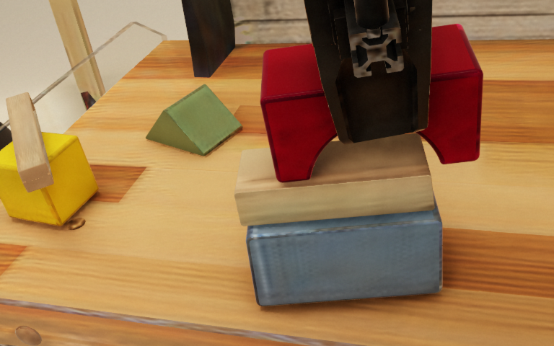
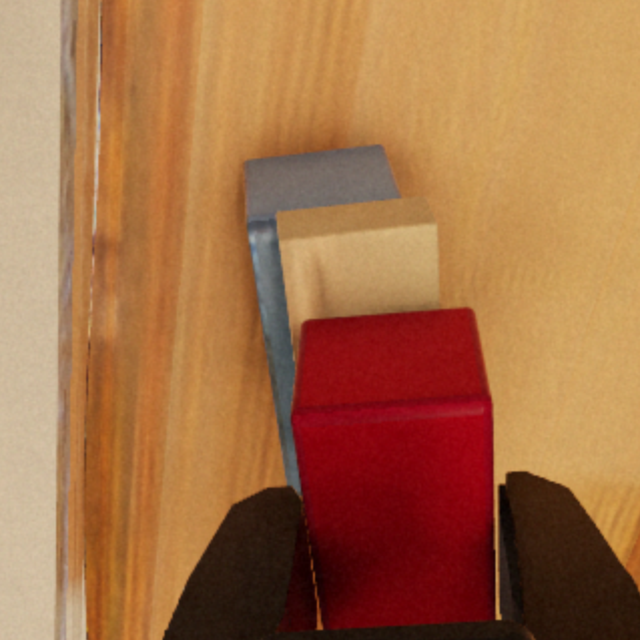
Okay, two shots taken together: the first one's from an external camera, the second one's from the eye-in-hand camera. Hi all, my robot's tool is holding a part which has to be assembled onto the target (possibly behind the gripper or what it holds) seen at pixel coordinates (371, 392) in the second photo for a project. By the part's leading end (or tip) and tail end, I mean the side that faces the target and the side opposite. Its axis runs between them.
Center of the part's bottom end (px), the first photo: (372, 145)
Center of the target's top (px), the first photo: (329, 161)
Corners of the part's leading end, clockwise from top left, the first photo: (278, 130), (460, 107), (480, 162), (277, 185)
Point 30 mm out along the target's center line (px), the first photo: (319, 74)
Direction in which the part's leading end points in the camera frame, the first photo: [0.16, 0.77, 0.62]
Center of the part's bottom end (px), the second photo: (399, 459)
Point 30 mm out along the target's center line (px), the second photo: (391, 495)
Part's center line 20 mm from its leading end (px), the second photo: (402, 527)
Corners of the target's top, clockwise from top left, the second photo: (276, 239), (440, 222), (448, 516), (314, 532)
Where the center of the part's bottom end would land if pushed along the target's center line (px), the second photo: (398, 453)
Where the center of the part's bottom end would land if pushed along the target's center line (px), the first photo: (372, 150)

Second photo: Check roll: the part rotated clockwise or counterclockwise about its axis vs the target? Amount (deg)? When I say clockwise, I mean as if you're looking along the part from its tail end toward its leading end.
0.9° counterclockwise

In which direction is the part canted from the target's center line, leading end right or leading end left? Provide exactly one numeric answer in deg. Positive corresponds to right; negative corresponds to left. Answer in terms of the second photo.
5.5

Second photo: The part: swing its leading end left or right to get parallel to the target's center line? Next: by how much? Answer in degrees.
5.5° left

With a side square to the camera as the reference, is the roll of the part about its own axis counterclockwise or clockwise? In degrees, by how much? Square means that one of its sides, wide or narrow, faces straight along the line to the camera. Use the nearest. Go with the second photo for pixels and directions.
1.7° counterclockwise

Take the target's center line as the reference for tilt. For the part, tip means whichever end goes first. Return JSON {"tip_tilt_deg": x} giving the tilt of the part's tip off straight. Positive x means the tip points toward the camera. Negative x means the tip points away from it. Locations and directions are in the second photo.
{"tip_tilt_deg": -1.5}

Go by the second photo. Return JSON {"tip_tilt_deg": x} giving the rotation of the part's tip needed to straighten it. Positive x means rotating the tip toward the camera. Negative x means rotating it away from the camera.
{"tip_tilt_deg": 1.5}

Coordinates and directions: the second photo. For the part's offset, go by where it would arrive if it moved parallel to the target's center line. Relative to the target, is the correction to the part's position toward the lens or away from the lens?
Toward the lens

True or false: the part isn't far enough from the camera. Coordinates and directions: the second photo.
False

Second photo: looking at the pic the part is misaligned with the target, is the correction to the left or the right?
to the left

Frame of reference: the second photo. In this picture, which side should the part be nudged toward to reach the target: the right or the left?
It should be nudged toward the left.
